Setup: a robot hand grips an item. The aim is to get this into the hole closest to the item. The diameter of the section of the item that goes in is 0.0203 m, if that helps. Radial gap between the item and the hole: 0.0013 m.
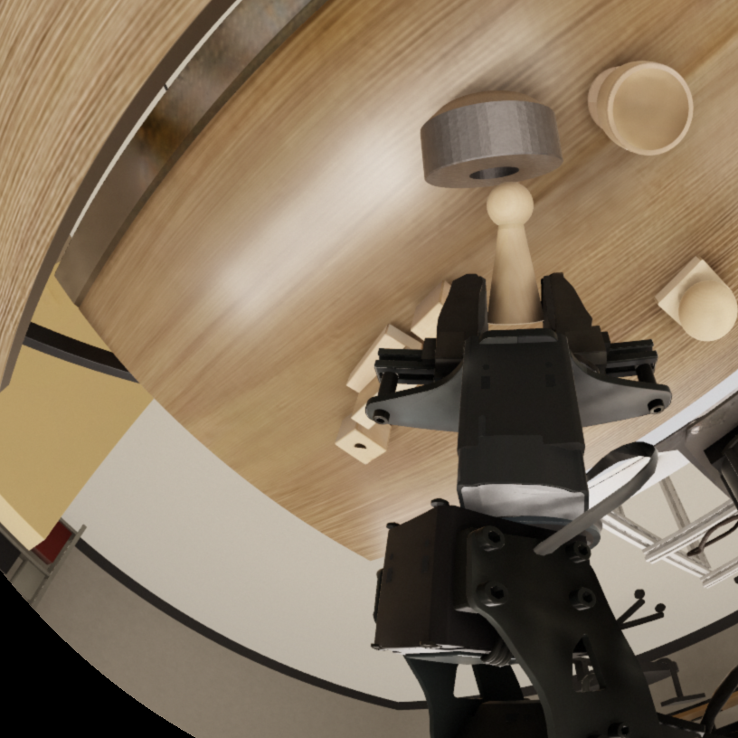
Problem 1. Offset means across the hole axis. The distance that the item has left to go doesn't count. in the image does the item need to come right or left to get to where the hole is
left

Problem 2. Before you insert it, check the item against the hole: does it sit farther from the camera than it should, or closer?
Closer

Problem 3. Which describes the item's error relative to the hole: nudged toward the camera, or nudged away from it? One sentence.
It's nudged toward the camera.

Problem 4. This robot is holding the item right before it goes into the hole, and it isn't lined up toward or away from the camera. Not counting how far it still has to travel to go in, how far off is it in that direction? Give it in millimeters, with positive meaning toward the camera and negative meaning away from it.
+6 mm

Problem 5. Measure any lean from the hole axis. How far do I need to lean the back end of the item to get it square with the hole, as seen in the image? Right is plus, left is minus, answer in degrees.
5°

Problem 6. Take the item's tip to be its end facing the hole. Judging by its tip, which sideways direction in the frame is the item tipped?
Right
